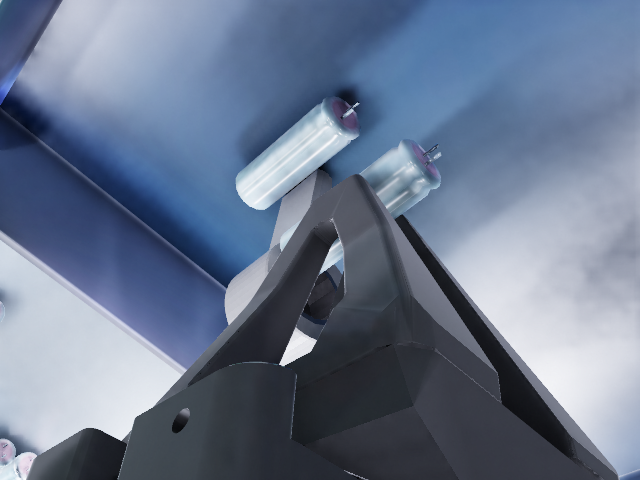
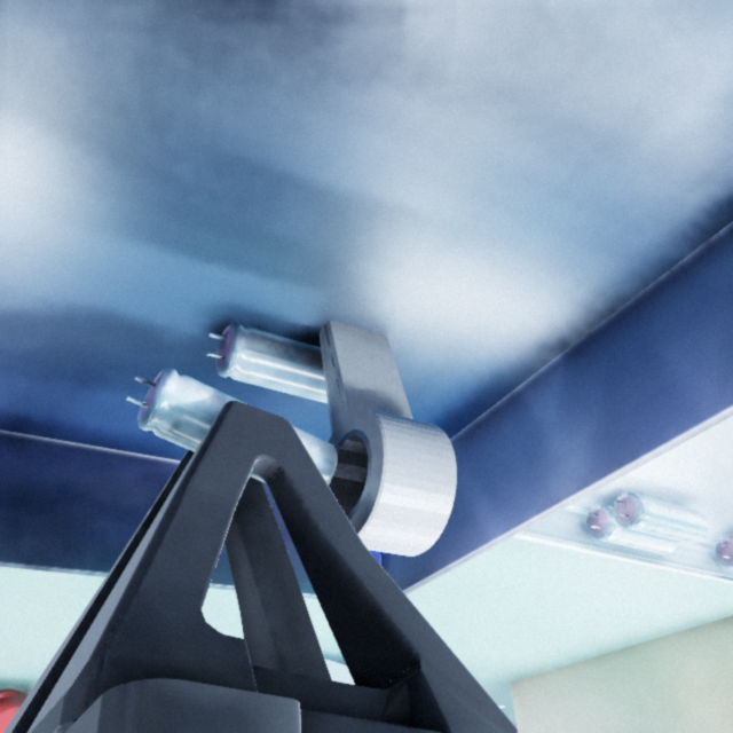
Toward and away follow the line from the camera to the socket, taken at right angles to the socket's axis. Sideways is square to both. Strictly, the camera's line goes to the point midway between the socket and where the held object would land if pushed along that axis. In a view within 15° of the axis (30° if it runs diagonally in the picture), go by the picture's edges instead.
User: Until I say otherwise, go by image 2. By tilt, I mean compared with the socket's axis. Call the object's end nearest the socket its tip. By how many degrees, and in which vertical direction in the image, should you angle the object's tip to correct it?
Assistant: 12° up

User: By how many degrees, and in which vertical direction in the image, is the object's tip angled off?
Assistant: 12° down

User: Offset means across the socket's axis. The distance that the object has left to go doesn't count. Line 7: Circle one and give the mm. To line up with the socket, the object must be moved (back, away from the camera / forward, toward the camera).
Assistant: Forward, toward the camera, 8.8 mm

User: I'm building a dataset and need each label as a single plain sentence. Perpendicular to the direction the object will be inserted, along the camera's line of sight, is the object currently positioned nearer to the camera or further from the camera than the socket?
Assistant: It is positioned further from the camera.

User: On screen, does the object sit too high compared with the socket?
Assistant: No

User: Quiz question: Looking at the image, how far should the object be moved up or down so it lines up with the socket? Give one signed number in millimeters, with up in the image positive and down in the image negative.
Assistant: +0.9 mm

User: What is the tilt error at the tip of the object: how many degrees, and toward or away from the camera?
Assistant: 3° toward the camera
